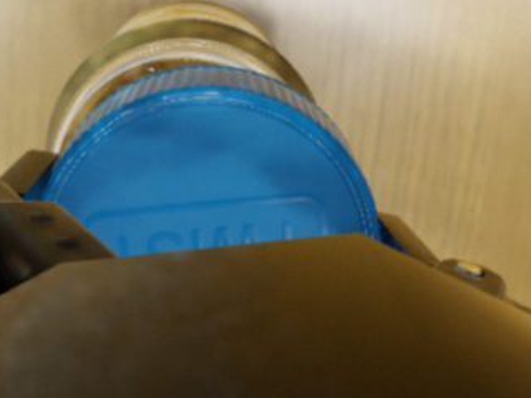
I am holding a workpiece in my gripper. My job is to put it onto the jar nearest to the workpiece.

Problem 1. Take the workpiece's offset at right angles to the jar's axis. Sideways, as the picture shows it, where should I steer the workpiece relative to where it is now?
Further left

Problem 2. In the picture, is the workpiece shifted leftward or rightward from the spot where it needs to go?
It's shifted rightward.

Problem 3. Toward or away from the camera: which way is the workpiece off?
Away from the camera

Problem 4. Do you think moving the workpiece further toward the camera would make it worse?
No

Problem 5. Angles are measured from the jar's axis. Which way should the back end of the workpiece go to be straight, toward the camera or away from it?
Toward the camera, by 3°.

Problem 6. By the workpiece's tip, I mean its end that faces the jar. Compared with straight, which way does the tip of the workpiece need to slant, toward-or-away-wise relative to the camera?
Away from the camera
